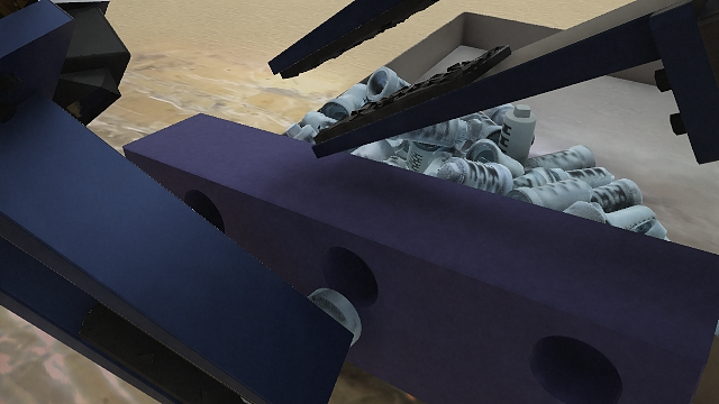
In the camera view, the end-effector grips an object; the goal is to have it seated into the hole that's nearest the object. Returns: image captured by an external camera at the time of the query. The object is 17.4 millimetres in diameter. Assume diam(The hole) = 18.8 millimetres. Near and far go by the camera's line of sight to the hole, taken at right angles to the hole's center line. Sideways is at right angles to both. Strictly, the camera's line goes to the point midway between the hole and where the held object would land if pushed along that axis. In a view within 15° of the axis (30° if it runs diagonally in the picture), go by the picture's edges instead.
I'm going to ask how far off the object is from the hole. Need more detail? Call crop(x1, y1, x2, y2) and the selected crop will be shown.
crop(220, 150, 430, 360)
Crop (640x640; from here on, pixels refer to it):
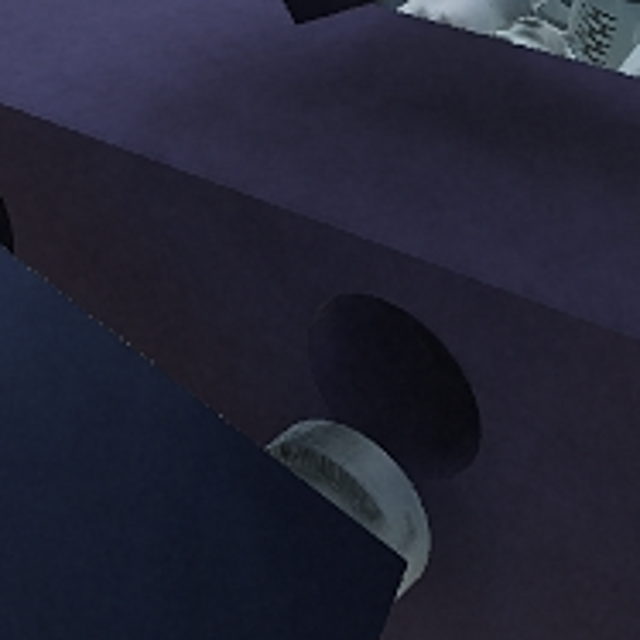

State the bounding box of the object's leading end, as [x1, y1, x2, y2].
[275, 418, 432, 588]

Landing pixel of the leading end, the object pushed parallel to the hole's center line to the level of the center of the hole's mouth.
(372, 484)

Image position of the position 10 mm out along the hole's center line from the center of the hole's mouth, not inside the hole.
(317, 454)

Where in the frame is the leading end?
(352, 504)

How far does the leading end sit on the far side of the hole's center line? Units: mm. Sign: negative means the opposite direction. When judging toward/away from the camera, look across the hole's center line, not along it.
11.8

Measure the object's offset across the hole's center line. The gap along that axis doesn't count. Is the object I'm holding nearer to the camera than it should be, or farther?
It's farther than it should be.

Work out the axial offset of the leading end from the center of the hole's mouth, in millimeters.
3.0 mm

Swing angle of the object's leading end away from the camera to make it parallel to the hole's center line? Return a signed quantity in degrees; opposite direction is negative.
-5

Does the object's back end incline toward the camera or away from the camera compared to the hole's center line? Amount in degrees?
Toward, 5°

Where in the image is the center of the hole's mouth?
(391, 388)

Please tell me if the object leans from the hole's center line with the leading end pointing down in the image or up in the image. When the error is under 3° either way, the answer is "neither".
neither

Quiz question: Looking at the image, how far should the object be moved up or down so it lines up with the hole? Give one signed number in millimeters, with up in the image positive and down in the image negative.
+5.1 mm

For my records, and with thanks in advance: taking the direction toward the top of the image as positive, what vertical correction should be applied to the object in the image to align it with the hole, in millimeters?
+5.1 mm
